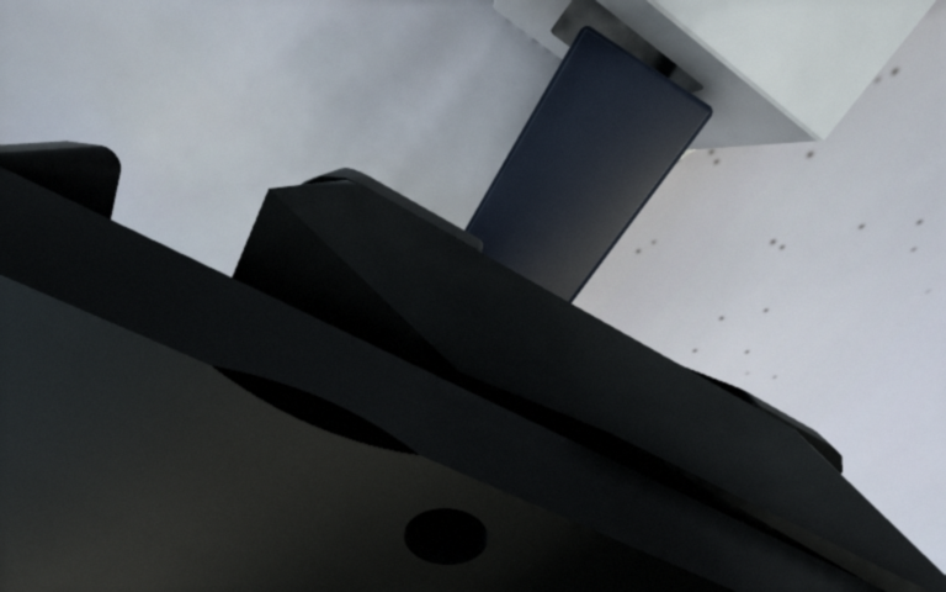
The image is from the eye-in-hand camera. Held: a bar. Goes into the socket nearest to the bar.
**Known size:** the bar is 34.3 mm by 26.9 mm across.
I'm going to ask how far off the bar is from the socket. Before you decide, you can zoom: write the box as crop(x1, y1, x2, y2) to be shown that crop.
crop(440, 0, 810, 370)
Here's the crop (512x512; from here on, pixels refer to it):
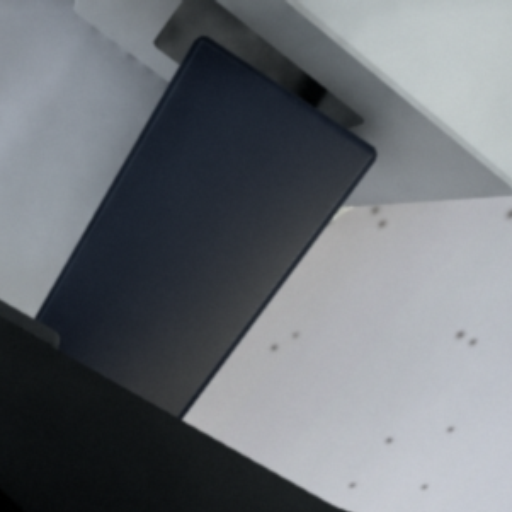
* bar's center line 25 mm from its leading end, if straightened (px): (189, 233)
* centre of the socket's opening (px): (249, 79)
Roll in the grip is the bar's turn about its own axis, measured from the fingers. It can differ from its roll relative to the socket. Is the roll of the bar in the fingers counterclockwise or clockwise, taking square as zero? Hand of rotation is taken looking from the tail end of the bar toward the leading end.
counterclockwise
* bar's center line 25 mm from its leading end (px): (187, 234)
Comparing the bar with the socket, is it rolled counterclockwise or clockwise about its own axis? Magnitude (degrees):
8° counterclockwise
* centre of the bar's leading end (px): (271, 105)
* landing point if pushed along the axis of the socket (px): (280, 92)
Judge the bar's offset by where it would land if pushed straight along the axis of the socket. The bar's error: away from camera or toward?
Toward the camera.
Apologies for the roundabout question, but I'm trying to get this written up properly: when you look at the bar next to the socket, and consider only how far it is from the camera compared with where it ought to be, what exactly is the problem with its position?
It's too close to the camera
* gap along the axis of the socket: 0.2 cm
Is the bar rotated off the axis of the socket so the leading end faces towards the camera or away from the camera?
towards
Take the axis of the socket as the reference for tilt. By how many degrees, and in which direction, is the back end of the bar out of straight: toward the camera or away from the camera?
7°, away from the camera
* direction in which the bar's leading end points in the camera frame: [0.50, -0.79, -0.36]
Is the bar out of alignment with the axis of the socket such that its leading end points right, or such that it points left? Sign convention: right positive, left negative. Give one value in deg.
0
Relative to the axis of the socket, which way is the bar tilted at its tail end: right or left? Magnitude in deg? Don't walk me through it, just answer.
0°
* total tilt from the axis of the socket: 7°
